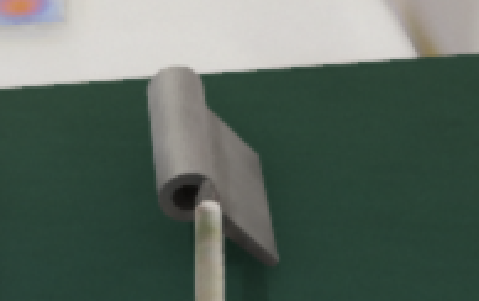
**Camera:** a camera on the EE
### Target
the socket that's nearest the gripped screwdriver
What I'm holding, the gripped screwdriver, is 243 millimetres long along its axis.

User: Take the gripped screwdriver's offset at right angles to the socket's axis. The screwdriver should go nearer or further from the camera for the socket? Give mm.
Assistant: Further, 5 mm.

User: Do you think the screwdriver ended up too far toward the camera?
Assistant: Yes

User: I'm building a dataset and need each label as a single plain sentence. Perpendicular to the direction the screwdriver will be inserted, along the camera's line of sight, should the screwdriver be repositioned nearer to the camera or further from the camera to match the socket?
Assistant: It should be repositioned further from the camera.

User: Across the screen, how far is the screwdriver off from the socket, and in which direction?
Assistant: 5 mm to the right

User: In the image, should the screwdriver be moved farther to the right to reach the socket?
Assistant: No

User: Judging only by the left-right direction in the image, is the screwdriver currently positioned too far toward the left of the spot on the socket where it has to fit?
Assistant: No

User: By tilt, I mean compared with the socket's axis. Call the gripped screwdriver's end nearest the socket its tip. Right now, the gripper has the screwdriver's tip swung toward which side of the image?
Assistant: Right

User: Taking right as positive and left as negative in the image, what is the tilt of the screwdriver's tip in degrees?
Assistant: 4°

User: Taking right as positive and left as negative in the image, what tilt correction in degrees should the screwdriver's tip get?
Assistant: -4°
